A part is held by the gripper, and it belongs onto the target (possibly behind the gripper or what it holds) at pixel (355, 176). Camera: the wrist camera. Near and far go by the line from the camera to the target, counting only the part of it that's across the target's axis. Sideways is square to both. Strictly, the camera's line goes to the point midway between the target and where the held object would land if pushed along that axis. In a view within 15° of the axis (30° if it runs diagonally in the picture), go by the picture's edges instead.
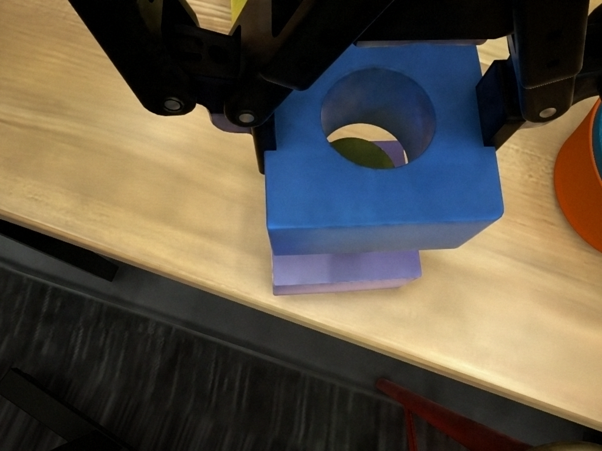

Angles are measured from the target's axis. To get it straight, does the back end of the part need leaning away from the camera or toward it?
Away from the camera
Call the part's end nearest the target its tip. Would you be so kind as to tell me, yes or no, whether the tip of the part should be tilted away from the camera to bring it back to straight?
No
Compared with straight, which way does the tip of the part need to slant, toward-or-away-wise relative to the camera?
Toward the camera
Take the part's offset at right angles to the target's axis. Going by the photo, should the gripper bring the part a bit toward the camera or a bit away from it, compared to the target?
A bit toward the camera, 1.7 mm.
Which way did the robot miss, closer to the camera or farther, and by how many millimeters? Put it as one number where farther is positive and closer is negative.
+1.7 mm
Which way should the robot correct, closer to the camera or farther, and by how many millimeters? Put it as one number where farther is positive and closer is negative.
-1.7 mm
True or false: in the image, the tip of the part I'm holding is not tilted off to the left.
True
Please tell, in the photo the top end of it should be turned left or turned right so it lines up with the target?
right
